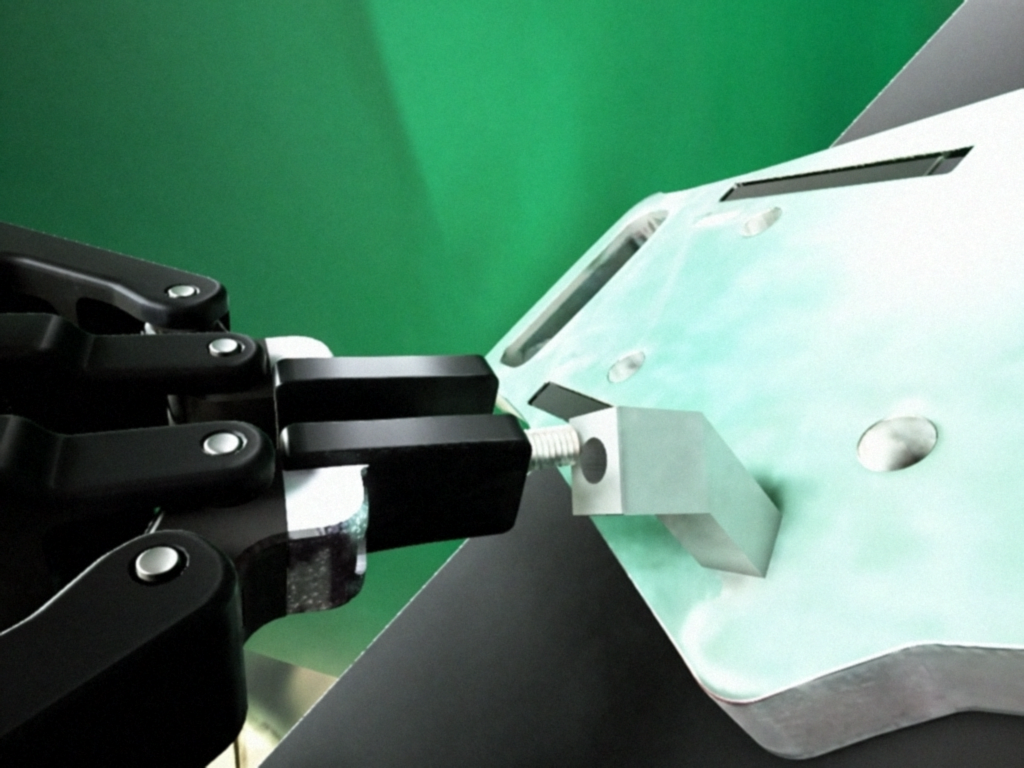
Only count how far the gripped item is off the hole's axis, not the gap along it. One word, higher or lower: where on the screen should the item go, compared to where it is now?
lower
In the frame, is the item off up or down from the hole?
up
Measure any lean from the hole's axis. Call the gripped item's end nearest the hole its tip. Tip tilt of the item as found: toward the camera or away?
As found, the tip is tilted 5° toward the camera.
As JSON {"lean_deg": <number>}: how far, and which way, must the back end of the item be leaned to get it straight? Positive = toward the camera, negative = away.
{"lean_deg": 5}
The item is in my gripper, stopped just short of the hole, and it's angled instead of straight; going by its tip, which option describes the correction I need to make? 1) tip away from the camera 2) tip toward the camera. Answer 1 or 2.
1
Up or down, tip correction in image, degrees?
Down 8°
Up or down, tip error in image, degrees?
Up 8°
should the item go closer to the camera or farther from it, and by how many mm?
closer to the camera, 6.9 mm
